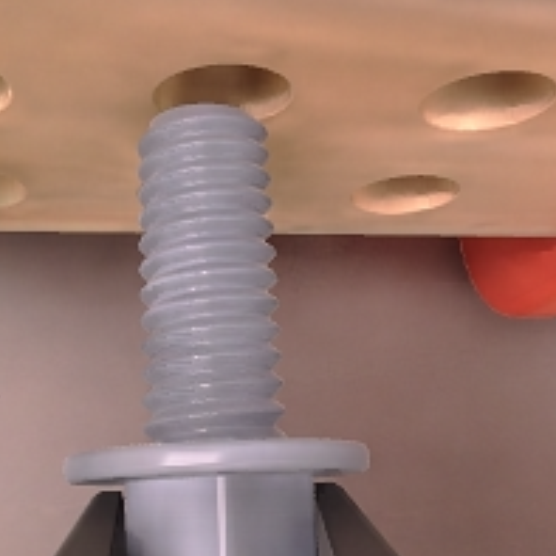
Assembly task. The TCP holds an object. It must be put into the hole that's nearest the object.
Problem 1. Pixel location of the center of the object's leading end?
(205, 123)

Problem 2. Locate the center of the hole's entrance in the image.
(222, 96)

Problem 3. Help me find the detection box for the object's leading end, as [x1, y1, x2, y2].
[146, 99, 264, 145]

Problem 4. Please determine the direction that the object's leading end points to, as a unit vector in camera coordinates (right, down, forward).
[-0.04, -0.95, 0.31]

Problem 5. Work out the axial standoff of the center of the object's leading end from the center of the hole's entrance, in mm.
4.8

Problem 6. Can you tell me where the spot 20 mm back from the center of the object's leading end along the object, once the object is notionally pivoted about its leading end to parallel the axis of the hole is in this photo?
(211, 282)

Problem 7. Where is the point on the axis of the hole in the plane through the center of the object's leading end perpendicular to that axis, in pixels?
(224, 131)

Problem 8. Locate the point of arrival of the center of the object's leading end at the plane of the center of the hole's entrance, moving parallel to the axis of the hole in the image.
(204, 88)

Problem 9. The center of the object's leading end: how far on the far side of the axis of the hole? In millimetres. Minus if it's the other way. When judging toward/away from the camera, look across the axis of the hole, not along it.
-2.3

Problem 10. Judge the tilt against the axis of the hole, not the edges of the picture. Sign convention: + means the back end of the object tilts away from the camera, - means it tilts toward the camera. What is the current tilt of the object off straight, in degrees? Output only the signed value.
+2

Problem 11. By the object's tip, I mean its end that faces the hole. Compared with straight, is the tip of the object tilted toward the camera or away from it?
The tip is tilted 2° toward the camera.

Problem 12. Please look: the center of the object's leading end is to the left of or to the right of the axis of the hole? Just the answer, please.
Left

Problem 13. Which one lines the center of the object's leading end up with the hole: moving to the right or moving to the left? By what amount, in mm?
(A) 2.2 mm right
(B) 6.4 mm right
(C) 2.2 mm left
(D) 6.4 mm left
A

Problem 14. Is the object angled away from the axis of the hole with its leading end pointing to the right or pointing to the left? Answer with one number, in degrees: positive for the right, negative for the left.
0

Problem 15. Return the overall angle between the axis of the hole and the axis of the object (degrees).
2

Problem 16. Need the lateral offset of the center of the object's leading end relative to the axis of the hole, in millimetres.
3.2
